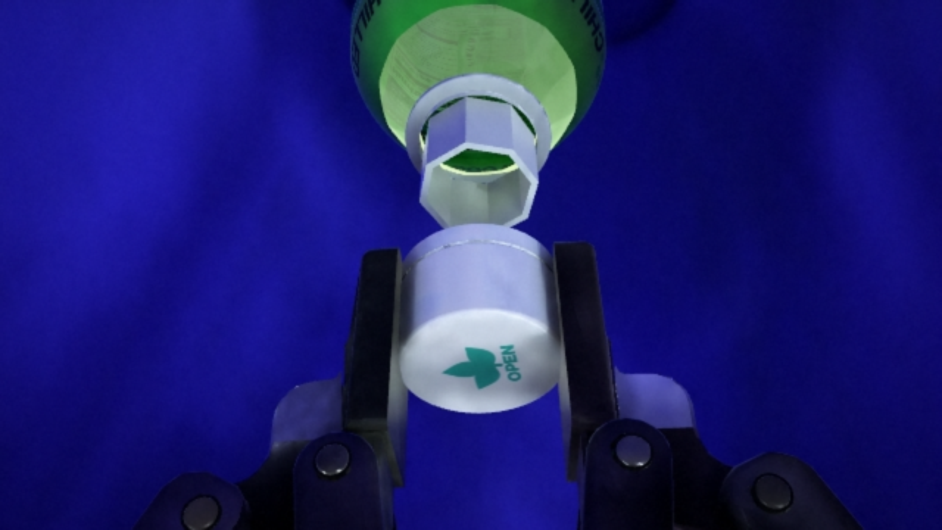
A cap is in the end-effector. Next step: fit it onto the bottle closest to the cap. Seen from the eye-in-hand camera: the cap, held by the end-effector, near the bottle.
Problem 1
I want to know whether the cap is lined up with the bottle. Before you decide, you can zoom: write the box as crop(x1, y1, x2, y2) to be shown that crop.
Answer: crop(330, 60, 680, 410)
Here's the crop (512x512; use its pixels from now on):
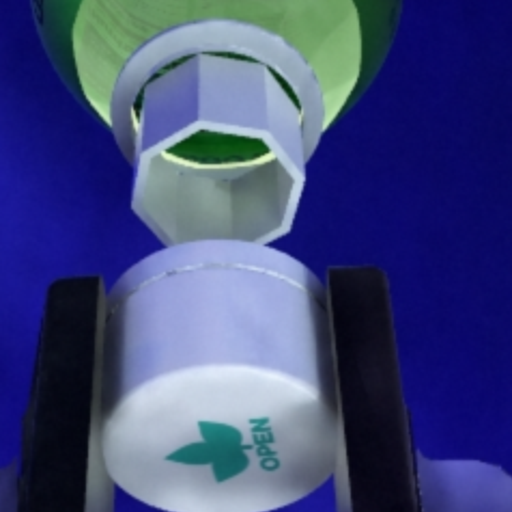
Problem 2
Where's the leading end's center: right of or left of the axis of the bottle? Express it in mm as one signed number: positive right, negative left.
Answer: -0.1
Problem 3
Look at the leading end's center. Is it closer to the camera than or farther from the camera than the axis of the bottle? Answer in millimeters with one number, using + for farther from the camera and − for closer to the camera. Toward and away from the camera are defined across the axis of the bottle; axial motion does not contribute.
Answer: 4.4
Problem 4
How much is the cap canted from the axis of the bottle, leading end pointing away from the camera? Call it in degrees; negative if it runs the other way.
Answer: -5
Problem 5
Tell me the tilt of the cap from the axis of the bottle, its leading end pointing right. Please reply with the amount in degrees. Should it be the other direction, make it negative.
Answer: -1
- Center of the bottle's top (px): [217, 193]
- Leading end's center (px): [217, 320]
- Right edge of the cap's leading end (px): [333, 317]
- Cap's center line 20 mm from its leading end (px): [222, 446]
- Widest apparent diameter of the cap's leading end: 229 px
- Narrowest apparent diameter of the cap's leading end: 156 px
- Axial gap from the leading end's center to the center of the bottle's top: 21.2 mm
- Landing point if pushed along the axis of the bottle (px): [216, 217]
